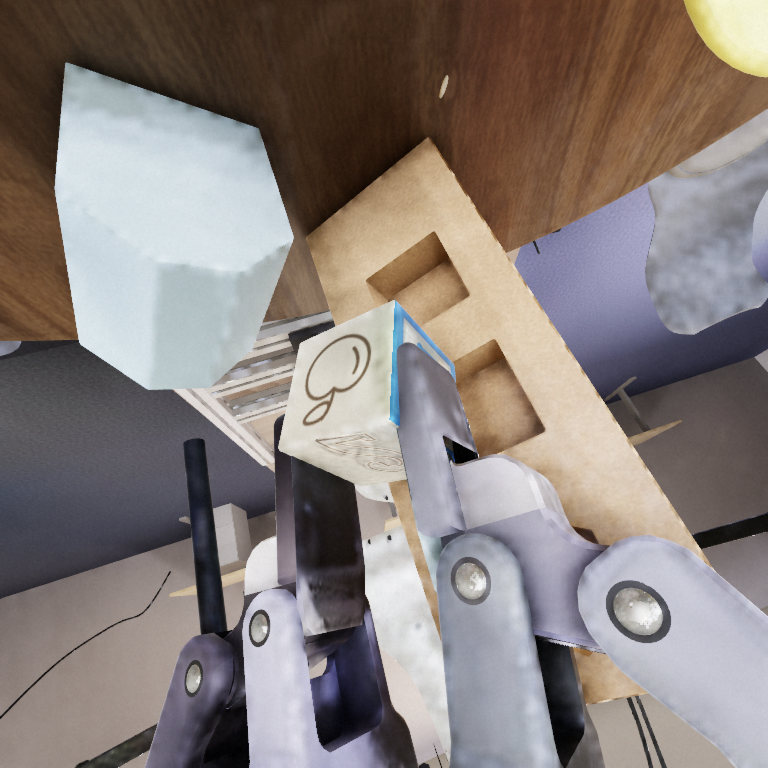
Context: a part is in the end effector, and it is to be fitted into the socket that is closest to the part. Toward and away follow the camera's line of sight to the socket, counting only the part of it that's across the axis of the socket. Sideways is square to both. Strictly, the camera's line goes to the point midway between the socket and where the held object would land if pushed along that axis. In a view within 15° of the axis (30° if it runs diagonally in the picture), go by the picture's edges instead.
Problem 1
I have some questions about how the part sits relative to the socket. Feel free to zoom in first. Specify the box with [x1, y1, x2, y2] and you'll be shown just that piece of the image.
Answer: [260, 280, 620, 640]
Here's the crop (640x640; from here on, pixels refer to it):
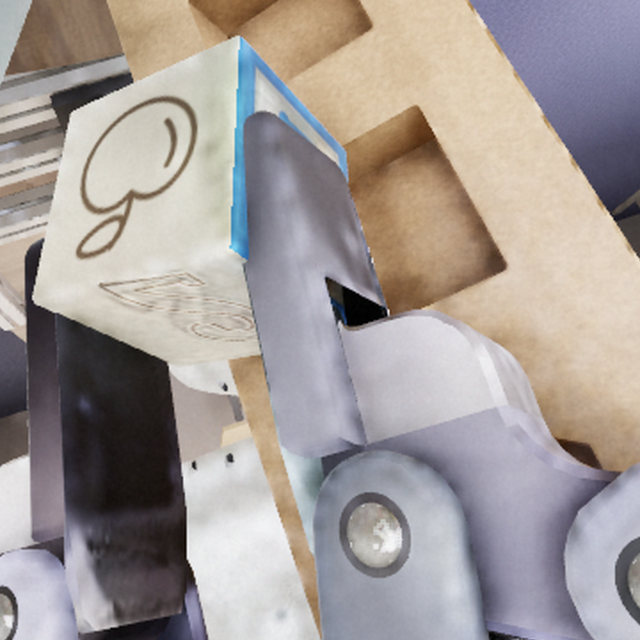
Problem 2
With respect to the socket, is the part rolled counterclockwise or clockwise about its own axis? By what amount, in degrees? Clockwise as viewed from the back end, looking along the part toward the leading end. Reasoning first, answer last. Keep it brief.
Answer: Across its leading end, its midline runs from [262, 355] to [264, 177]
Matched to the socket, that would run from [286, 348] to [244, 186]
So it's rolled about 15° clockwise
=> 15° clockwise
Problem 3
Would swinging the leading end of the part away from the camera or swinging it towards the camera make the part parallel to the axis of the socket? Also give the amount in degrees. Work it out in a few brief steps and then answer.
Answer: Leading end at [263, 259]
20 mm back along its center line: [182, 201]
If it were straight, that would be at [194, 235]
The difference has a component of 28.0 px away from the camera
At about 6.4 px/mm, that's 28.0 / 6.4 = 4.4 mm
Its back end leans asin(4.4 / 20) = 13° that way, so its leading end points towards the camera
=> 13° away
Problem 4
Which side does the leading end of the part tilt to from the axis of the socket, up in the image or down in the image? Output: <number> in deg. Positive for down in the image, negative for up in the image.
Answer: 9
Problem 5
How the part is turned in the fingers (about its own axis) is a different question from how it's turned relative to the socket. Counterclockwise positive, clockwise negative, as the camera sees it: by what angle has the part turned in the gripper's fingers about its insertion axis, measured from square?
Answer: -10°
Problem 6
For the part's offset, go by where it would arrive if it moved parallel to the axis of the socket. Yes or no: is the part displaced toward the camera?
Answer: No
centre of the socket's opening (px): [373, 225]
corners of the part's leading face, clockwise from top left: [192, 200], [348, 150], [360, 339], [178, 369]
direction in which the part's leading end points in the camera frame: [0.57, 0.46, 0.68]
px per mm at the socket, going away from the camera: 5.8
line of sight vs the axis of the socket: 21°
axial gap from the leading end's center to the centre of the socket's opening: 17.1 mm
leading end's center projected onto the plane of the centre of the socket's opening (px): [307, 275]
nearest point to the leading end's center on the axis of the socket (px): [337, 202]
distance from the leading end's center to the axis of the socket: 14.2 mm
